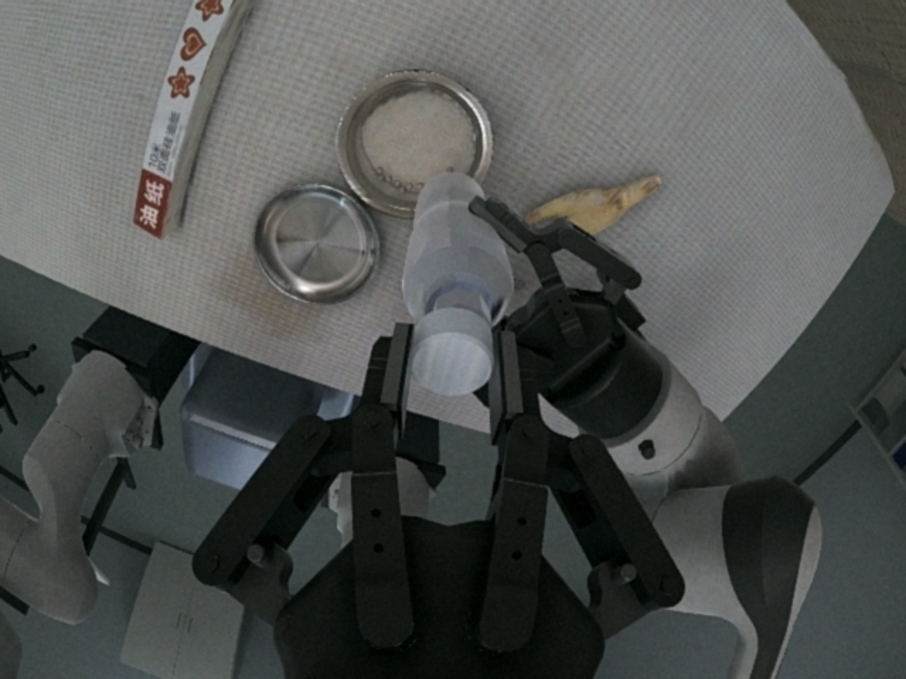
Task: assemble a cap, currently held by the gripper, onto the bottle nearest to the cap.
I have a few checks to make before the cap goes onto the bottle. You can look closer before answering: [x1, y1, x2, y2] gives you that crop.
[370, 280, 520, 430]
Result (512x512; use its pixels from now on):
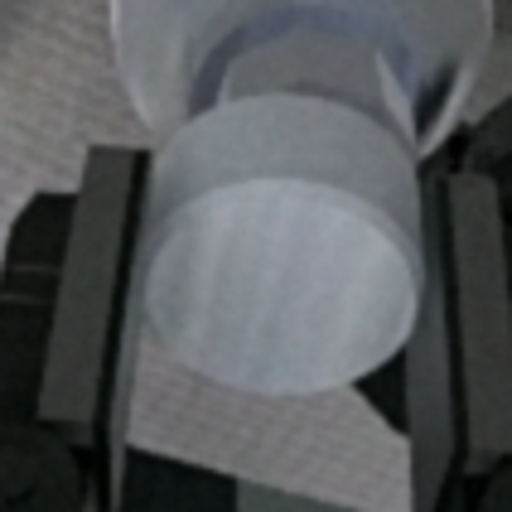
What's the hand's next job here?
Tilt the cap's tail end 4° to the right and 2° toward the viewer, pivoting on its leading end. Move the cap 3.9 mm to the right and 2.5 mm away from the viewer. Then push it straight on.
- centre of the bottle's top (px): [314, 171]
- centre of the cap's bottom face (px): [284, 204]
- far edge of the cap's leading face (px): [292, 302]
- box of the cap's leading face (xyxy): [149, 93, 419, 302]
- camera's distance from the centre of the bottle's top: 17.1 cm
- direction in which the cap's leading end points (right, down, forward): [0.03, -0.63, 0.77]
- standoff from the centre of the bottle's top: 9.6 mm
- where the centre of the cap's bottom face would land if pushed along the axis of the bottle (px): [281, 156]
